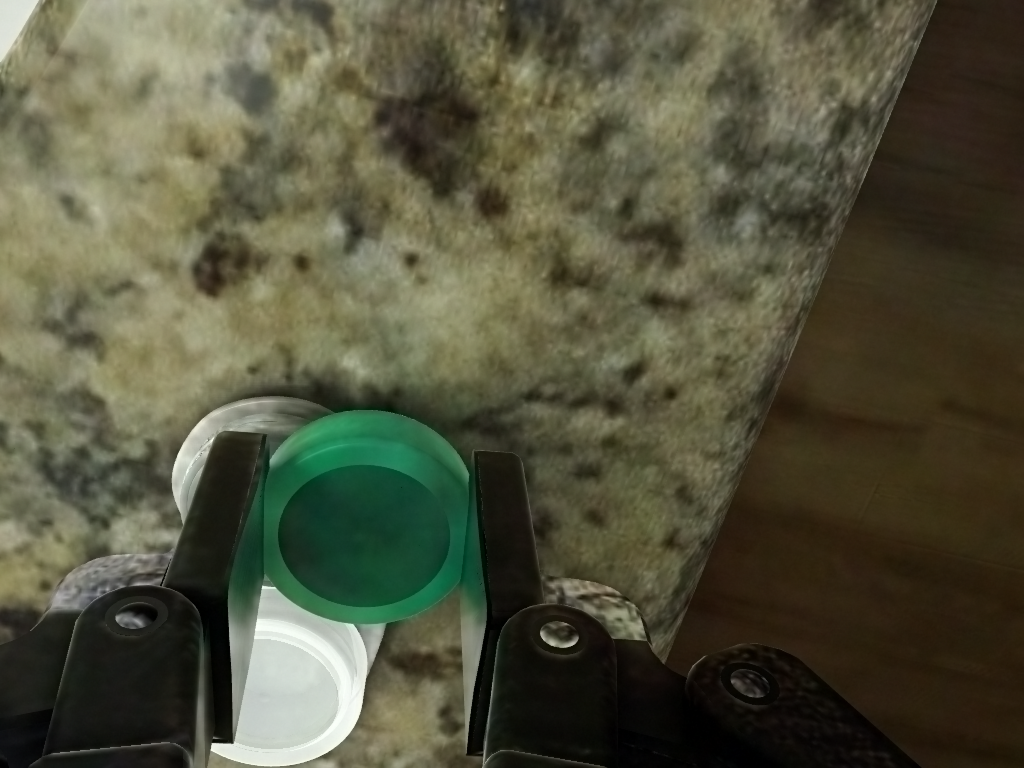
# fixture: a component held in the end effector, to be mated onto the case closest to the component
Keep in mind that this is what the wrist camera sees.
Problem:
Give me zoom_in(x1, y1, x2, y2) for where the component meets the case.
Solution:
zoom_in(0, 148, 620, 768)
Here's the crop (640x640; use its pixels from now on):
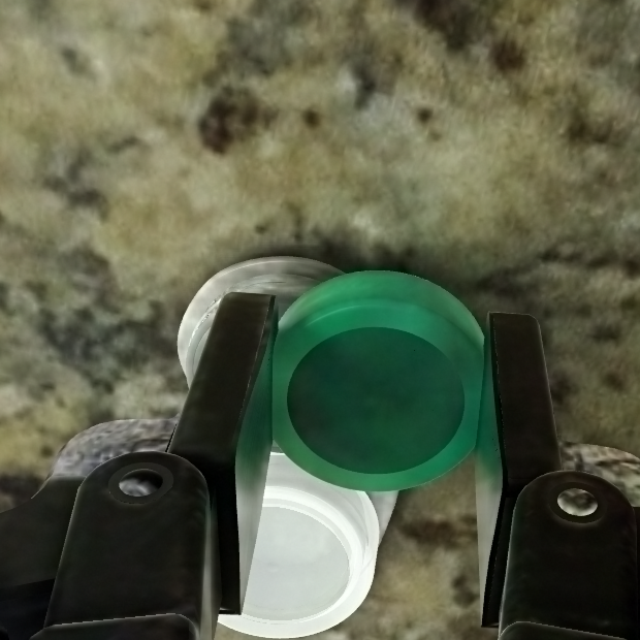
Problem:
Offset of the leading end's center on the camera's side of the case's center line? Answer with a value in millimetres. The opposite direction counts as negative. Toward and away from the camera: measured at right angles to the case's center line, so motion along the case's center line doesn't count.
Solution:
+7.0
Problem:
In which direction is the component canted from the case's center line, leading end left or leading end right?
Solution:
Left
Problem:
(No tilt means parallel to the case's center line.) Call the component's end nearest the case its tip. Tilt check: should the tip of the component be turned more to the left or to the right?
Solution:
right
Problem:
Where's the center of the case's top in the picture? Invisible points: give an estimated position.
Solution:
(280, 378)
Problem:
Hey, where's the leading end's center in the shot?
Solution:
(379, 366)
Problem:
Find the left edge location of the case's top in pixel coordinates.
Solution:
(185, 356)
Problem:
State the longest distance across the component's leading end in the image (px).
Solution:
221
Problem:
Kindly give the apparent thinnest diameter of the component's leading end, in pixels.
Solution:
185
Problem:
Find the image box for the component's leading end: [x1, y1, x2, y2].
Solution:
[268, 269, 489, 455]
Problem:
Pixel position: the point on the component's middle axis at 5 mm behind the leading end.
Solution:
(377, 386)
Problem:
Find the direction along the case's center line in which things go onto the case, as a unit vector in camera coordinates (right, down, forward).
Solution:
[-0.02, -0.44, 0.90]
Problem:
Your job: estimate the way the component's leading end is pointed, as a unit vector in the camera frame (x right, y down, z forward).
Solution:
[-0.07, -0.44, 0.89]
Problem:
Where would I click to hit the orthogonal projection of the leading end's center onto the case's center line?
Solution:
(277, 385)
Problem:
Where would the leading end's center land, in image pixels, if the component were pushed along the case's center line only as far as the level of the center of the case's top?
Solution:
(380, 359)
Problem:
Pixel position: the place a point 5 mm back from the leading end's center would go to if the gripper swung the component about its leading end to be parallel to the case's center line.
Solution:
(375, 386)
